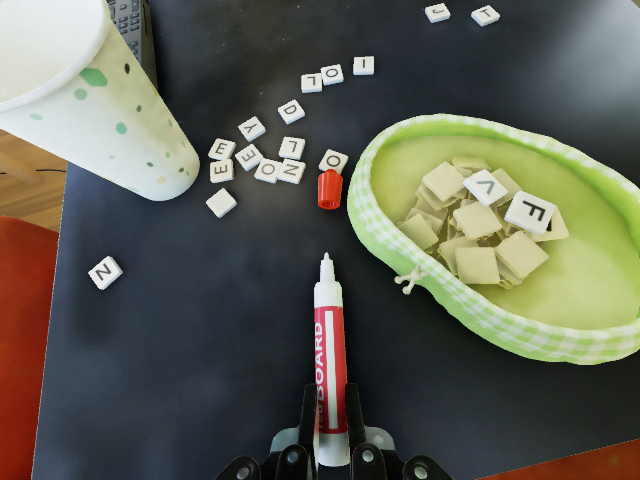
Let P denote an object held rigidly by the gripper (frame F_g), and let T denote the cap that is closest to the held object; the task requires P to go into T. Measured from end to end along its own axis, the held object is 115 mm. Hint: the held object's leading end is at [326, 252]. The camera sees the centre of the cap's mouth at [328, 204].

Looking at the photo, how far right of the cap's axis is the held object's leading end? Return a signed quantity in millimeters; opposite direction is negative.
0
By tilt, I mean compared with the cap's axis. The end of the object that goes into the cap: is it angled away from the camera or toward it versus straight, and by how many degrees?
Away from the camera, 6°
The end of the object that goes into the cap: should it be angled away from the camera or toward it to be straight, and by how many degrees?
Toward the camera, 6°
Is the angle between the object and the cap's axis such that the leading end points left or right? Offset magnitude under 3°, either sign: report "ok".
Left
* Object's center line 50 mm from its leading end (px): [329, 327]
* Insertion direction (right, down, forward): [0.07, -0.95, 0.31]
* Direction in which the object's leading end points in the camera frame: [-0.03, -0.91, 0.42]
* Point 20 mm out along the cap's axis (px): [327, 229]
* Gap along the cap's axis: 37 mm
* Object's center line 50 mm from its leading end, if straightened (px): [321, 328]
